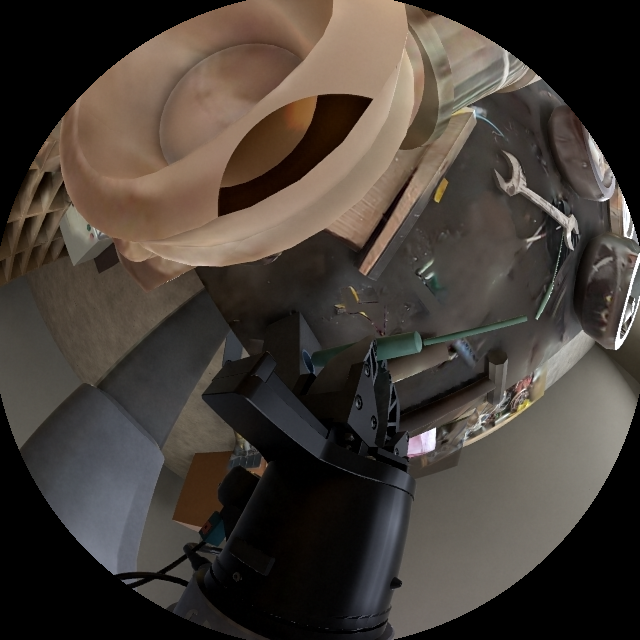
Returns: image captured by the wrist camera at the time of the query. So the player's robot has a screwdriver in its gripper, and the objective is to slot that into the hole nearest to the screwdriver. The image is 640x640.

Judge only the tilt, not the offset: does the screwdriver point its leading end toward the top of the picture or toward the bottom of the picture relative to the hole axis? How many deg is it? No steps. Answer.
Up, 10 degrees

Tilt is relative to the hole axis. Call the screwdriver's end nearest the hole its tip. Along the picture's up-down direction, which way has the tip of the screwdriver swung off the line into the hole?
Upward

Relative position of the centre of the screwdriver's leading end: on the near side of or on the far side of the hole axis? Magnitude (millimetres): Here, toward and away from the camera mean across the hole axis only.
Can't tell exactly from this view: somewhere between 9 mm to the near side and 4 mm to the far side. A closer look or another angle would help.

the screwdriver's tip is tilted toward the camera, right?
no

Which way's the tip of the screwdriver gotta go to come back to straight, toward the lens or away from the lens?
Toward

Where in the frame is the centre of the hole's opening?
[308, 362]

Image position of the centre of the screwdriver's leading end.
[314, 359]

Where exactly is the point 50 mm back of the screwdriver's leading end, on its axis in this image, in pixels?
[364, 351]

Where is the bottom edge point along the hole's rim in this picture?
[312, 372]

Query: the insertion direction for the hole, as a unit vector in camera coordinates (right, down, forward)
[-0.90, 0.39, 0.17]

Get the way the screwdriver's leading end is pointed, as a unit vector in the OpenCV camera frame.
[-0.75, 0.23, 0.62]

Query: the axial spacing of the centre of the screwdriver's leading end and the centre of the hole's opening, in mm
5 mm

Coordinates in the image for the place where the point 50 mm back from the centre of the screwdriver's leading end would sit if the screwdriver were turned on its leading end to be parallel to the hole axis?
[368, 337]

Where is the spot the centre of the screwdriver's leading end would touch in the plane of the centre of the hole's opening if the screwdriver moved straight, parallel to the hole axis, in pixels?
[308, 361]

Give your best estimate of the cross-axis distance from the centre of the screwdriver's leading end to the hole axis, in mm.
1 mm
